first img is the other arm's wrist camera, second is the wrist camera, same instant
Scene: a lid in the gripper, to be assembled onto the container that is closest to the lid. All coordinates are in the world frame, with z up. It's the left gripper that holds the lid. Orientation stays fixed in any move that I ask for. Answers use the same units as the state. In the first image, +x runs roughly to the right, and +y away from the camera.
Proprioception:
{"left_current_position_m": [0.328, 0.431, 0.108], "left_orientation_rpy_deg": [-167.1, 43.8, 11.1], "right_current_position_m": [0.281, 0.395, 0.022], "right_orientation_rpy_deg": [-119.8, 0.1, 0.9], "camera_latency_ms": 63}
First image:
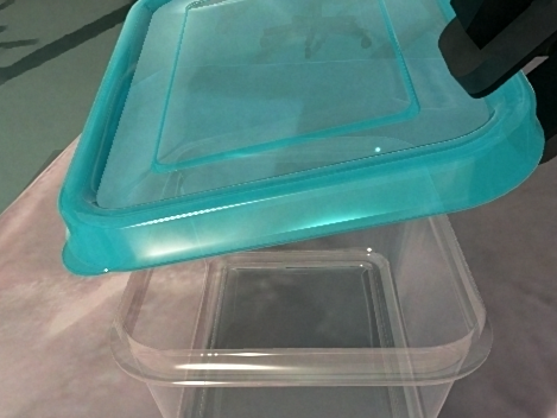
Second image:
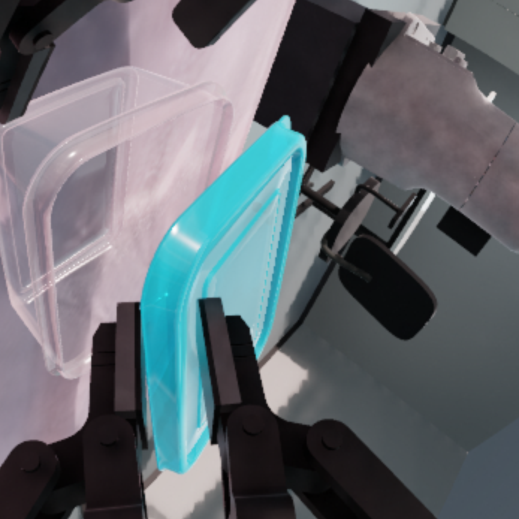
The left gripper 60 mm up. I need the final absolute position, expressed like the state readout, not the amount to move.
[0.328, 0.431, 0.168]

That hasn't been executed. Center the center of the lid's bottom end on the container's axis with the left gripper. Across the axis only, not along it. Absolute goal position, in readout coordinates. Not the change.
[0.332, 0.426, 0.108]
